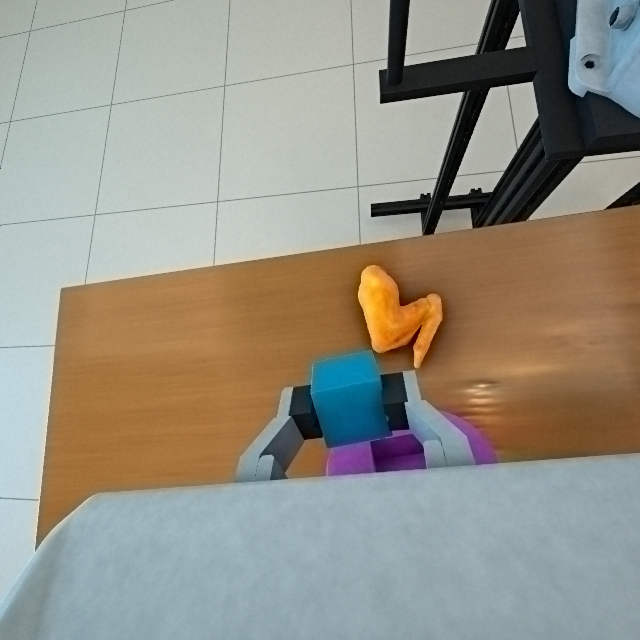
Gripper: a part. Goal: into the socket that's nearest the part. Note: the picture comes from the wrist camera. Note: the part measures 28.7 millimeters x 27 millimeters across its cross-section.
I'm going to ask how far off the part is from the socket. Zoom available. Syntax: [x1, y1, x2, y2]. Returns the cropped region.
[230, 330, 470, 570]
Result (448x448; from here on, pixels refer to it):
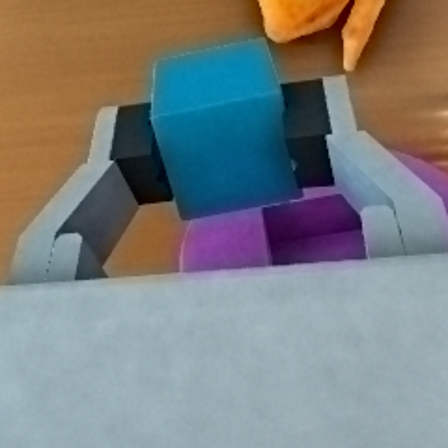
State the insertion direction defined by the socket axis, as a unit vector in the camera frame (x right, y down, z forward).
[0.24, 0.91, 0.34]
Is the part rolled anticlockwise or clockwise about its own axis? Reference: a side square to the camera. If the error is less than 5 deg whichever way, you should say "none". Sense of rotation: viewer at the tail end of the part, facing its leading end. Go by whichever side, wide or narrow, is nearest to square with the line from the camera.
none
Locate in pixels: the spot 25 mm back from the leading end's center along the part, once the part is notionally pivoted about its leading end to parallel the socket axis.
(215, 87)
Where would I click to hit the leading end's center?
(236, 173)
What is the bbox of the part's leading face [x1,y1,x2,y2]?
[180, 131, 305, 223]
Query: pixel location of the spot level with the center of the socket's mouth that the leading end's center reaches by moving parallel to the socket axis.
(258, 256)
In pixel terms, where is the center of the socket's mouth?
(327, 238)
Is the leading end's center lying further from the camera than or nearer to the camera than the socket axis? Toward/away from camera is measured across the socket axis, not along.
nearer
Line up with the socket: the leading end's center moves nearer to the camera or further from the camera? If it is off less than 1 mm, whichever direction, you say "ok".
further
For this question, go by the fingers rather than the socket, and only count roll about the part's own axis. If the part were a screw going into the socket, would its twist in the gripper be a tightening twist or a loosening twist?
It would be a loosening twist of 7.5 degrees.
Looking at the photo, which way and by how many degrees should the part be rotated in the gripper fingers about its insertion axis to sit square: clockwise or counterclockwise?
clockwise, 7.5°
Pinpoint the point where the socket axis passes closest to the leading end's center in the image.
(311, 154)
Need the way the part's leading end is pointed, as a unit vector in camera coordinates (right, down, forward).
[0.24, 0.91, 0.32]
